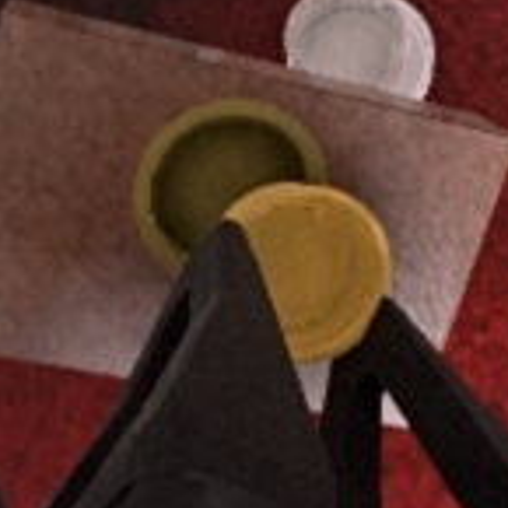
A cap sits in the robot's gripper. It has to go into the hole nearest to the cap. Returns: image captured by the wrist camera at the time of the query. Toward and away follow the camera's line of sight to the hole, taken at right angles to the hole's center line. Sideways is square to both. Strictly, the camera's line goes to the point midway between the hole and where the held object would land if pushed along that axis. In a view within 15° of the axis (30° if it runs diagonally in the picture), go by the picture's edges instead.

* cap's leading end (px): [282, 261]
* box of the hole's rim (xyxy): [149, 115, 313, 274]
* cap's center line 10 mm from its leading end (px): [300, 273]
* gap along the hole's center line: 12.9 mm
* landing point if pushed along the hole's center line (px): [270, 239]
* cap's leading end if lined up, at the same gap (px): [242, 217]
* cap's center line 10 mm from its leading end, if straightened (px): [293, 281]

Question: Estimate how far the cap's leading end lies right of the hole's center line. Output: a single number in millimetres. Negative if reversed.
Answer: 2.9

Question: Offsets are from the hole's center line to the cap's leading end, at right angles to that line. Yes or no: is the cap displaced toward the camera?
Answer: No

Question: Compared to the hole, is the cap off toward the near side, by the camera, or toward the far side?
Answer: Toward the far side, 11.4 mm.

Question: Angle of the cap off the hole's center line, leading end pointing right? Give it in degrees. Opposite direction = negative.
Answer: -10
